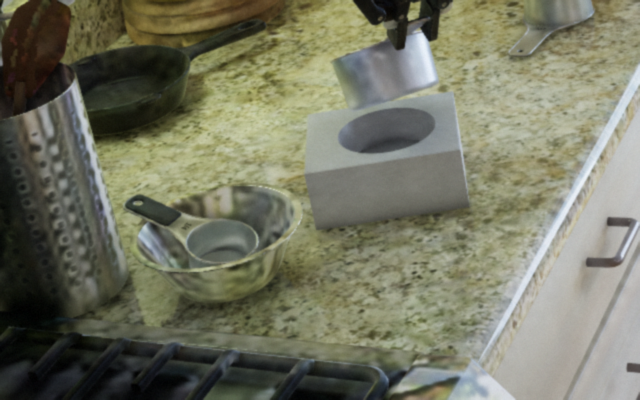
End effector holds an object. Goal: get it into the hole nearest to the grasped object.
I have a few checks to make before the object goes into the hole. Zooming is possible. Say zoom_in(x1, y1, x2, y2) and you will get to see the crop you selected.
zoom_in(250, 0, 500, 250)
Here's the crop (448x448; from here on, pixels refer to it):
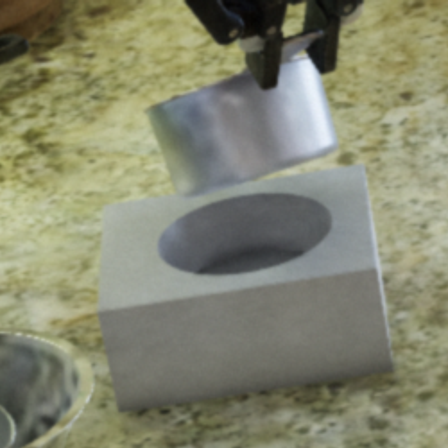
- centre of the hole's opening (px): (244, 233)
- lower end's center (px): (259, 175)
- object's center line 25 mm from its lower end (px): (243, 125)
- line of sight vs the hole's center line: 64°
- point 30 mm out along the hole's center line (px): (234, 176)
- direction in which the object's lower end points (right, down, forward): [0.31, 0.95, 0.02]
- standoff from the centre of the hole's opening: 21.9 mm
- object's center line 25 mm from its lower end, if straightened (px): (251, 128)
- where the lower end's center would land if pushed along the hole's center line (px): (267, 216)

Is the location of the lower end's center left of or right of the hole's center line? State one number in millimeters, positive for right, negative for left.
11.9

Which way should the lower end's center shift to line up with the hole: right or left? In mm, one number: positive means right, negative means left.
-11.9

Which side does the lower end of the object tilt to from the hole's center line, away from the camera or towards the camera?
towards

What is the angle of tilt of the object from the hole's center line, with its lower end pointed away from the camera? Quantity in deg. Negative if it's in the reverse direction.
-26

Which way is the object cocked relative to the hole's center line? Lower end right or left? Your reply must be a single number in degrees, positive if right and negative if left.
7

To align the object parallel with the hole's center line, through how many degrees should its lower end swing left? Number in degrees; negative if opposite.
7

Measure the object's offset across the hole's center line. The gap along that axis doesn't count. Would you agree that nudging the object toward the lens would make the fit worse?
No
